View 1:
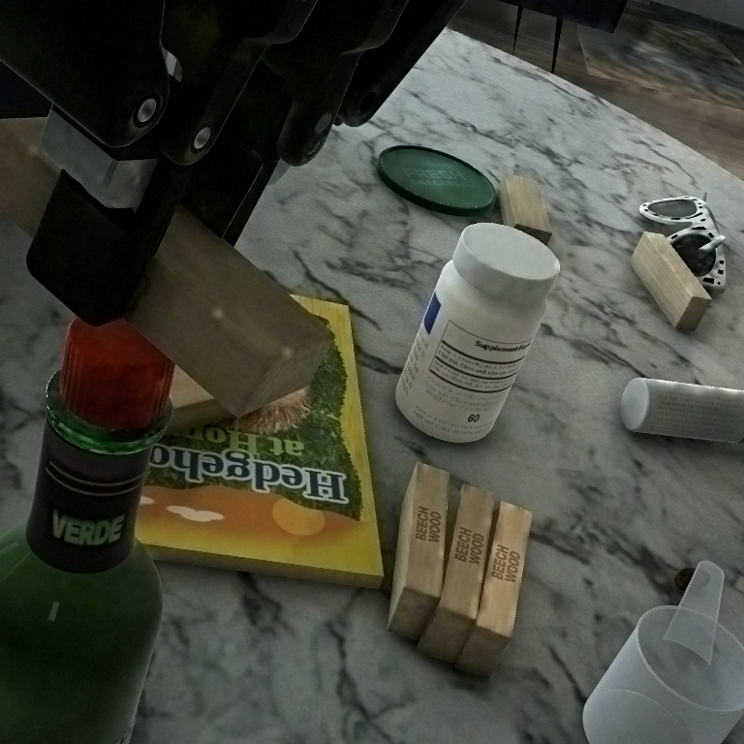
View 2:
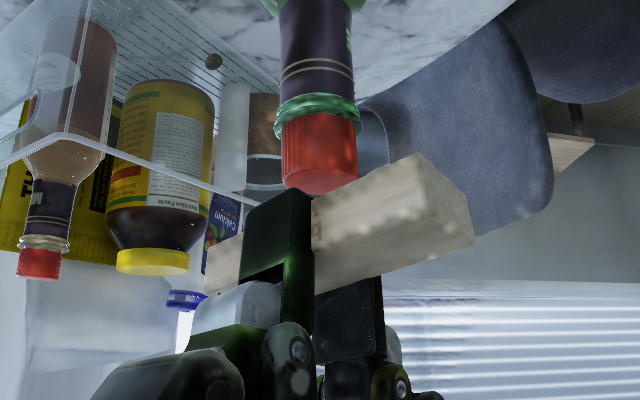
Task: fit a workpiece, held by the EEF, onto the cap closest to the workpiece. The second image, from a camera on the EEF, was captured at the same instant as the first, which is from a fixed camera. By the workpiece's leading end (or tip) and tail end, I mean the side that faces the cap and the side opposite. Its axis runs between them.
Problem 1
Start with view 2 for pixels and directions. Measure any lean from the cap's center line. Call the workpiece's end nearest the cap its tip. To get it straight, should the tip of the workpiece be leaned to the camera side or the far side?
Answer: Lean it 13° to the camera side.

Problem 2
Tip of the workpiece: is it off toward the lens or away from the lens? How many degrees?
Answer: Away from the lens, 13°

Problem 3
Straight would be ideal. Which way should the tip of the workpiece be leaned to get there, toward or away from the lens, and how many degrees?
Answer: Toward the lens, 13°
